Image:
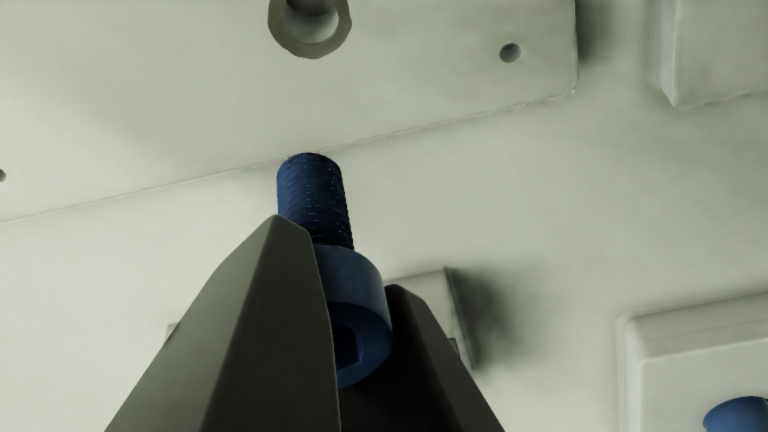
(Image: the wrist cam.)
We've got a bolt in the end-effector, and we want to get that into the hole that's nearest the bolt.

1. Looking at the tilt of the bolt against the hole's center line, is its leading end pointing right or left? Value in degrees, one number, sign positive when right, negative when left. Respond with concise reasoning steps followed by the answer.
Leading end at [309, 177]
10 mm back along its center line: [314, 227]
If it were straight, that would be at [306, 231]
The difference has a component of 7.9 px right
At about 8.76 px/mm, that's 7.9 / 8.76 = 0.9 mm
Its rear end leans asin(0.9 / 10) = 5° that way, so its leading end points left
Final answer: -5
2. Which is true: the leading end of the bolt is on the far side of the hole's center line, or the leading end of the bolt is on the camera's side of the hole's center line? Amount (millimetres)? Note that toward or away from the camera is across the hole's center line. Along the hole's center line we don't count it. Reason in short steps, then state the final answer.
Leading end at [309, 177], hole at [309, 19]
Gap along the axis ≈ 29.7 mm
Pushed straight in, it lands at [315, 59]
Its miss has a component of 38.9 px away from the camera
Scale that way ≈ 5.92 px/mm
Offset = 38.9 / 5.92 = 6.6 mm
Final answer: 6.6 mm to the far side
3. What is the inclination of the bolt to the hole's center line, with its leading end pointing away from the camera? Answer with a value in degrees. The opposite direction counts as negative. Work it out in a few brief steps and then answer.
If it were straight, the bolt would be seen about 39° from end-on
It's seen about 35° from end-on
Its rear end leans 39 - 35 = 4° towards the camera, so its leading end points away from the camera
Final answer: 4
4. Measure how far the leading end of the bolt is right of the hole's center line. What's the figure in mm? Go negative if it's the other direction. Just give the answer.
1.3
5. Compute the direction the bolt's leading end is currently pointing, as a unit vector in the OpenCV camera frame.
[-0.14, -0.62, 0.77]
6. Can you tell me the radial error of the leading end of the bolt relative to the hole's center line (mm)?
6.7
